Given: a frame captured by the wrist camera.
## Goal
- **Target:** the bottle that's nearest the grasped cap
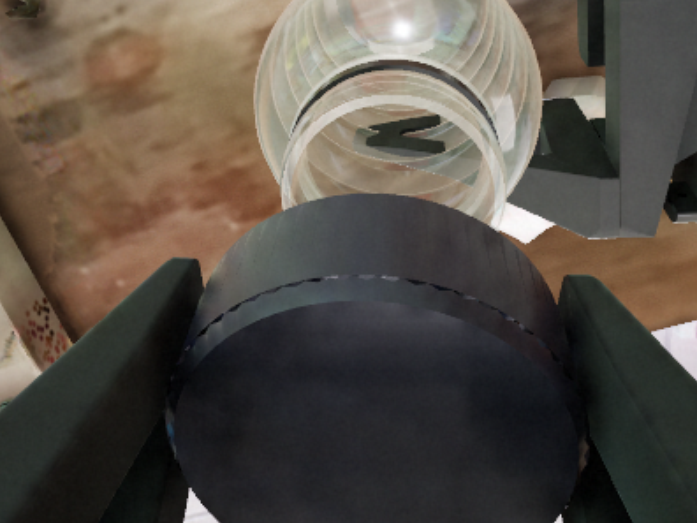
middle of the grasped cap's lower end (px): x=376, y=347
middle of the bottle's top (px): x=391, y=200
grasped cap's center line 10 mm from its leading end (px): x=372, y=423
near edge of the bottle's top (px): x=396, y=93
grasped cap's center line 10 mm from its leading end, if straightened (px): x=372, y=415

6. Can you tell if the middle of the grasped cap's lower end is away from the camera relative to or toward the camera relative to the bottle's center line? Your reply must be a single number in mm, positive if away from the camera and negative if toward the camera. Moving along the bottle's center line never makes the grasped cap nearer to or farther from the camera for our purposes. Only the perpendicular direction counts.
-4

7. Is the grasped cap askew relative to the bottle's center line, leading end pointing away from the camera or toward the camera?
toward

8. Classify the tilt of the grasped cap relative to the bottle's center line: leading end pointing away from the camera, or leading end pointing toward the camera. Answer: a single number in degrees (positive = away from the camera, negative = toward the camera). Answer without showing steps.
-6
